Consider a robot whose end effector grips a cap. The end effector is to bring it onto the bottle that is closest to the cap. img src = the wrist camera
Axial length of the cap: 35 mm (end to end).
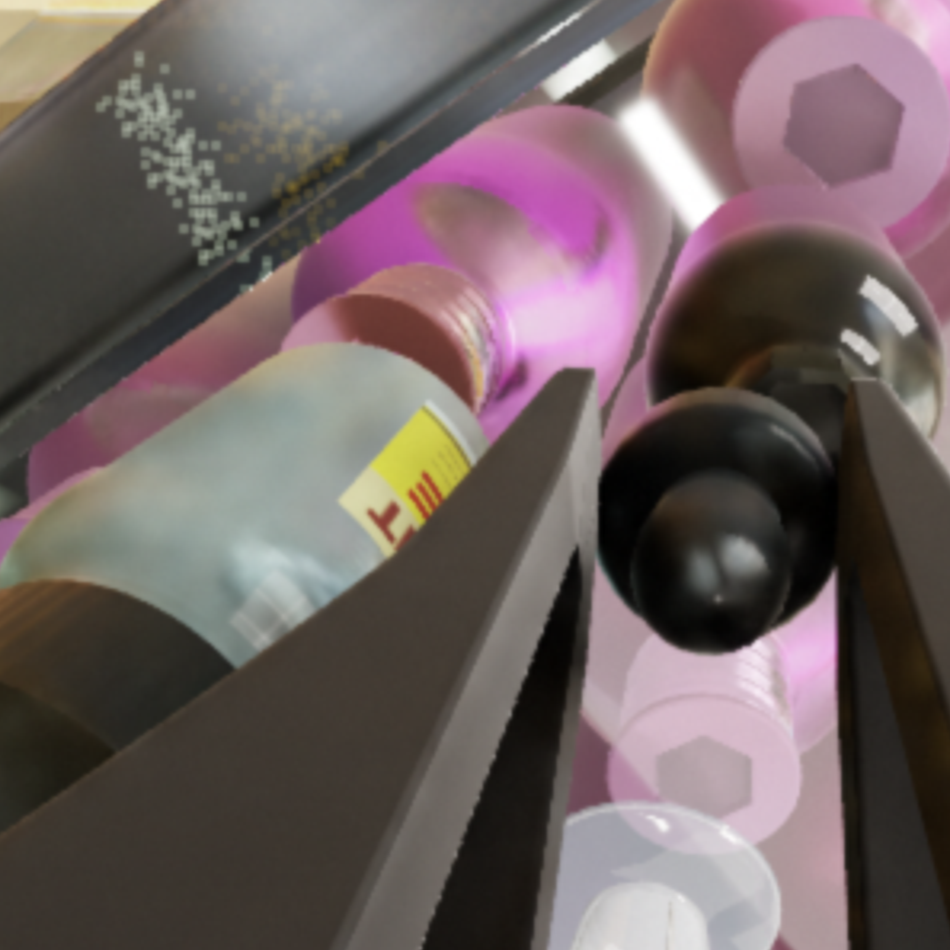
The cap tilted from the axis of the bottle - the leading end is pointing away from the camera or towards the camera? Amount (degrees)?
9° away

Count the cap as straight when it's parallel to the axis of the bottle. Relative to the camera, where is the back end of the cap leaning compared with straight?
Toward the camera

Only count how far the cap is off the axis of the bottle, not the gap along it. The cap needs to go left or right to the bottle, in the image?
Right

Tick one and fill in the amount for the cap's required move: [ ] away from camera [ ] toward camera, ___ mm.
Toward camera, 4 mm

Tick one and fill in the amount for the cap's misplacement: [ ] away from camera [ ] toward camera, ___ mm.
Away from camera, 4 mm

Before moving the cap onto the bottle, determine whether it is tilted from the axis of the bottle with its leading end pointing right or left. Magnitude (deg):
0°
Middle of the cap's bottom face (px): (720, 499)
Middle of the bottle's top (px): (803, 447)
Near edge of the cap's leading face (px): (719, 385)
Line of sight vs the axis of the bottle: 18°
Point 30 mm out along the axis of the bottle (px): (816, 568)
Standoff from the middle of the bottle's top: 4 mm
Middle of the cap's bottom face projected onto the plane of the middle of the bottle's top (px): (721, 485)
